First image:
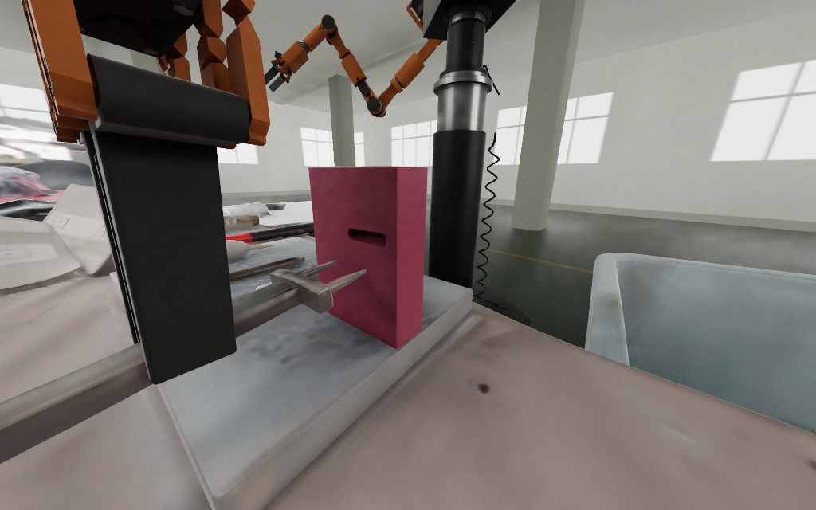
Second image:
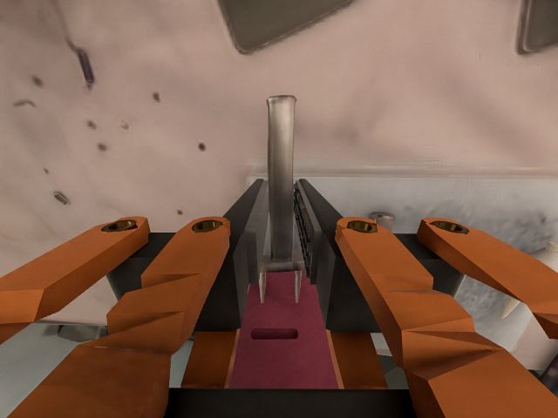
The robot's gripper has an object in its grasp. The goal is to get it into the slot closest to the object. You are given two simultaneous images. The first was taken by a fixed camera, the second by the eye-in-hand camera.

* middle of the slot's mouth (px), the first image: (366, 236)
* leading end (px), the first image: (350, 265)
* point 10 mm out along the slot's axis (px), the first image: (352, 240)
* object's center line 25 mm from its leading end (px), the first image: (311, 284)
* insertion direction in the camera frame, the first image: [0.61, -0.23, 0.76]
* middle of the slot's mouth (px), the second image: (274, 333)
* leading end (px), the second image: (279, 302)
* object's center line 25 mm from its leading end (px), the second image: (279, 270)
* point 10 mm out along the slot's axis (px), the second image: (274, 322)
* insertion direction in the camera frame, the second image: [0.00, 0.95, 0.31]
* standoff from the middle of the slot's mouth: 9.6 mm
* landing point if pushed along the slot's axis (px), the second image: (279, 312)
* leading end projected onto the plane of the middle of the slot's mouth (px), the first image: (363, 261)
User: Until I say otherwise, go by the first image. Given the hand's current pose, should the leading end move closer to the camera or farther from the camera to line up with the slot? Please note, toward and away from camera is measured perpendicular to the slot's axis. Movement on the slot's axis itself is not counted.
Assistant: closer
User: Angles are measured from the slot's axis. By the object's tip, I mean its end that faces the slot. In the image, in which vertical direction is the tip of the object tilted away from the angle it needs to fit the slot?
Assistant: Up
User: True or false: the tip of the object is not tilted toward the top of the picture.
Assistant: False
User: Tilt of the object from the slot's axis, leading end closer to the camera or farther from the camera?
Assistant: closer
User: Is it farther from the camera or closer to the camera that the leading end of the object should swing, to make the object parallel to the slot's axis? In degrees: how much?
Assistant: 2° farther
